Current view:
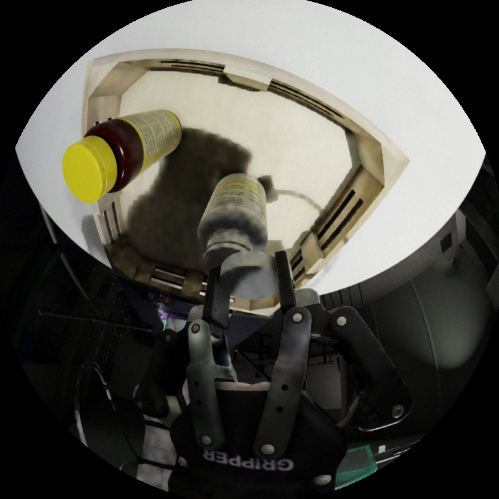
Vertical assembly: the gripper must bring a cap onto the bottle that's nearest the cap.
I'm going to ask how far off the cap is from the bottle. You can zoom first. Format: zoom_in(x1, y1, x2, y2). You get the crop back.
zoom_in(160, 150, 350, 340)
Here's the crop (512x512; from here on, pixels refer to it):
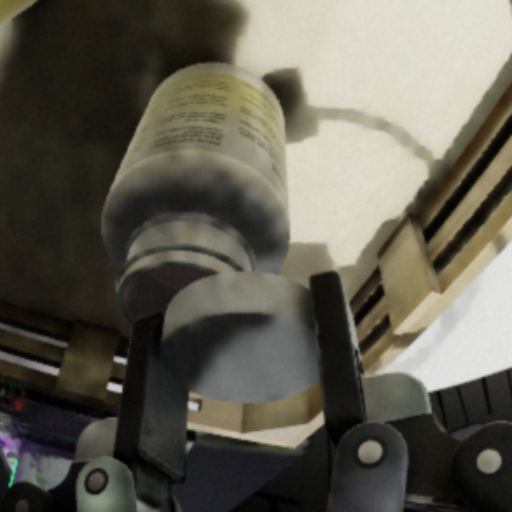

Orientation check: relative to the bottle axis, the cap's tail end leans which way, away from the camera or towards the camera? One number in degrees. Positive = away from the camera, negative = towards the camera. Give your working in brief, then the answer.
If it were straight, the cap would be seen about 53° from end-on
It's seen about 53° from end-on
Its tail end leans 53 - 53 = 0°
Final answer: 0

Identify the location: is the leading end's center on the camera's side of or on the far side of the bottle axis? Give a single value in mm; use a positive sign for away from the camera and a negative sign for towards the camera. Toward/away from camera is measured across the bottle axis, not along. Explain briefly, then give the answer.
Leading end at (246, 327), bottle at (182, 309)
Gap along the axis ≈ 6.1 mm
Pushed straight on, it lands at (247, 307)
Its miss has a component of 8.3 px towards the camera
Scale that way ≈ 2.46 px/mm
Offset = 8.3 / 2.46 = 3.4 mm
Final answer: -3.4
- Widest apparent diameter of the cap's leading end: 164 px
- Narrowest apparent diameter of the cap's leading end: 99 px
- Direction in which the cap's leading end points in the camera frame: [0.03, -0.72, 0.69]
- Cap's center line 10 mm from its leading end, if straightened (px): (245, 361)
